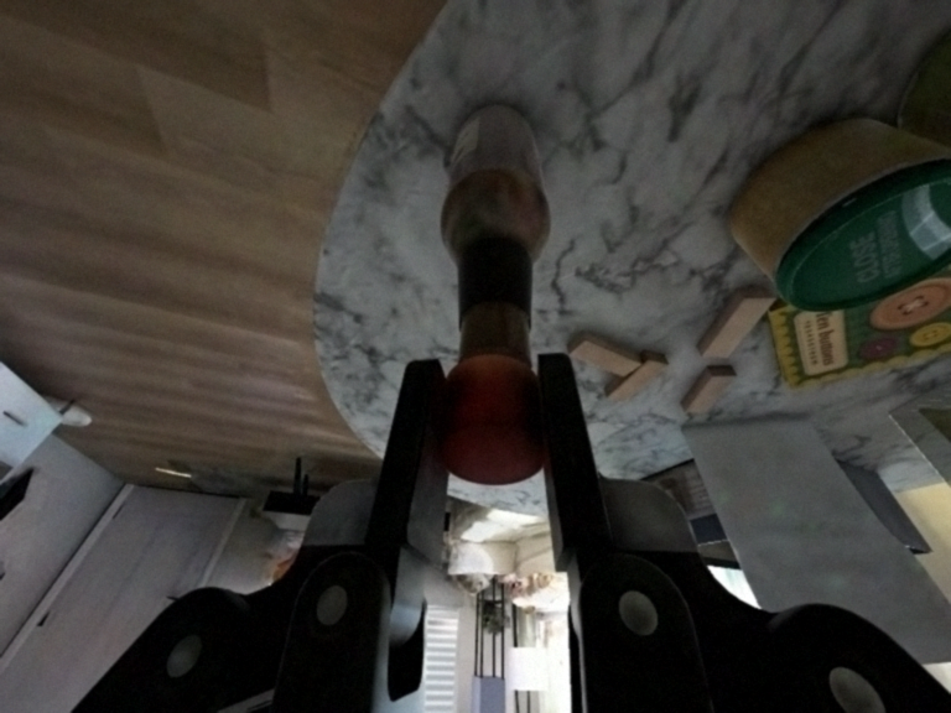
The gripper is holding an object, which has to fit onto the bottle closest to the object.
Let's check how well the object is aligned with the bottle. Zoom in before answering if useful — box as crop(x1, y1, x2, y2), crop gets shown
crop(400, 310, 600, 510)
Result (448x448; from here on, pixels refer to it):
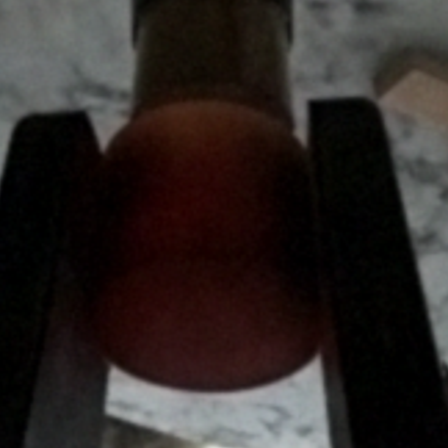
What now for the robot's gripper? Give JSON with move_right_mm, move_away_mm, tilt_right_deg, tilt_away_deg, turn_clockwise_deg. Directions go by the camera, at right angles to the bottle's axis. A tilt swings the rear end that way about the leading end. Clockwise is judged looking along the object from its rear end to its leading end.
{"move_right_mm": 0.7, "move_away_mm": 3.1, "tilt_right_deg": 1, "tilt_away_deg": 9, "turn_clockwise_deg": 0}
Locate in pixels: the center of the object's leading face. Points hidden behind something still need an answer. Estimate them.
[205, 182]
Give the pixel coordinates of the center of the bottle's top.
[211, 136]
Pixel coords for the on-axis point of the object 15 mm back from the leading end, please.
[200, 291]
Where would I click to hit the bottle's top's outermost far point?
[210, 184]
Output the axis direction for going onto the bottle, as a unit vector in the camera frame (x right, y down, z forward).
[0.04, -0.76, 0.65]
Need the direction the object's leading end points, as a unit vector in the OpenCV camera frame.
[0.07, -0.65, 0.76]
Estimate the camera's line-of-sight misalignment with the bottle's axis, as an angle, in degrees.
52 degrees
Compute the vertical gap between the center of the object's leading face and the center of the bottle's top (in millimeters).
9.1 mm
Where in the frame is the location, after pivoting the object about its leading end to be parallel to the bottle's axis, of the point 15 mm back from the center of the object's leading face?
[204, 304]
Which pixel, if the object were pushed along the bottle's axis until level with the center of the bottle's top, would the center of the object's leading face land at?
[205, 121]
